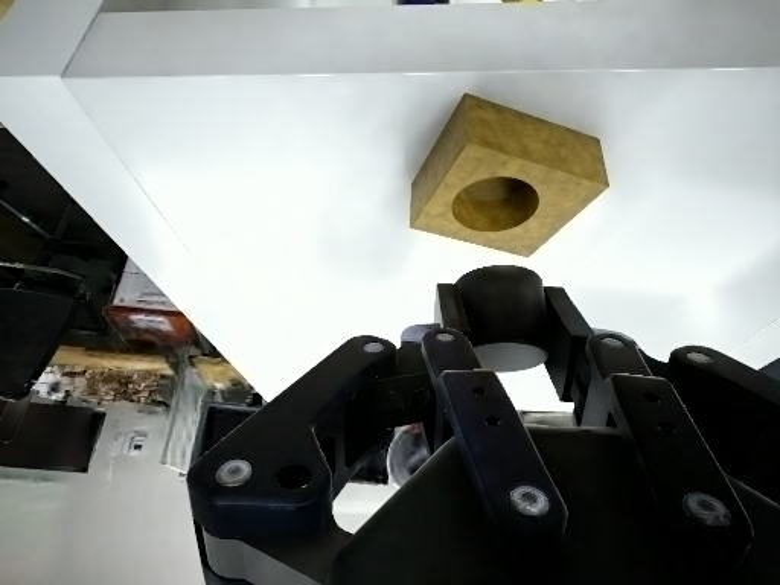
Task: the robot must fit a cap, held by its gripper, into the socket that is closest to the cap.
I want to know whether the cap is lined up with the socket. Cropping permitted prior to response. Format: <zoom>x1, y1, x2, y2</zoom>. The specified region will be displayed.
<zoom>340, 120, 630, 410</zoom>
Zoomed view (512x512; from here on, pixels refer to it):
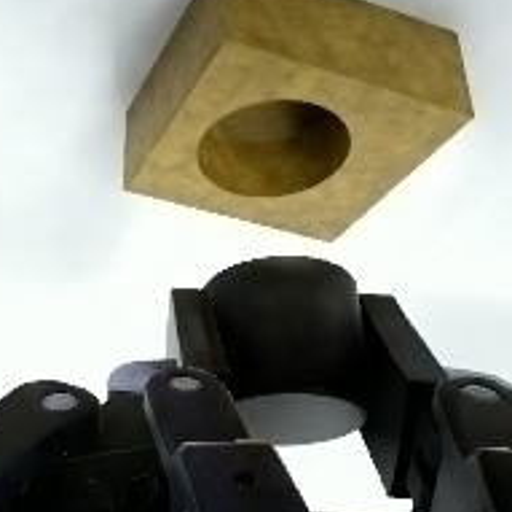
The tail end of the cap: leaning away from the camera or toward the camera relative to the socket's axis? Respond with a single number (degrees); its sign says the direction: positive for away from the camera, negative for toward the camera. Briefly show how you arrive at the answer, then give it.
Leading end at (277, 293)
20 mm back along its center line: (283, 389)
If it were straight, that would be at (282, 388)
The difference has a component of 1.0 px away from the camera
At about 2.16 px/mm, that's 1.0 / 2.16 = 0.5 mm
Its tail end leans asin(0.5 / 20) = 1° that way, so its leading end points toward the camera
Final answer: 1
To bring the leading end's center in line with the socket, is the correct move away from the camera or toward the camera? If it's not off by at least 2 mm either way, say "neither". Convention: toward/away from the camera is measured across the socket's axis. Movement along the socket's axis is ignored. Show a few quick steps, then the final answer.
Leading end at (277, 293), socket at (272, 152)
Gap along the axis ≈ 30.9 mm
Pushed straight in, it lands at (269, 166)
Its miss has a component of 14.1 px away from the camera
Scale that way ≈ 2.97 px/mm
Offset = 14.1 / 2.97 = 4.7 mm
Final answer: toward
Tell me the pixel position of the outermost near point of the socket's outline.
(269, 100)
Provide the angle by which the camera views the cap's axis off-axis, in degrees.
62
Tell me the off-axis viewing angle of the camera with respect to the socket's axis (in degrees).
52
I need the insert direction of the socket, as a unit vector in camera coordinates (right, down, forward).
[0.05, -0.88, 0.48]
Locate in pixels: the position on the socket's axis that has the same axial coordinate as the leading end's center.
(280, 281)
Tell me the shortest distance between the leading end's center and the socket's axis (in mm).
4.8
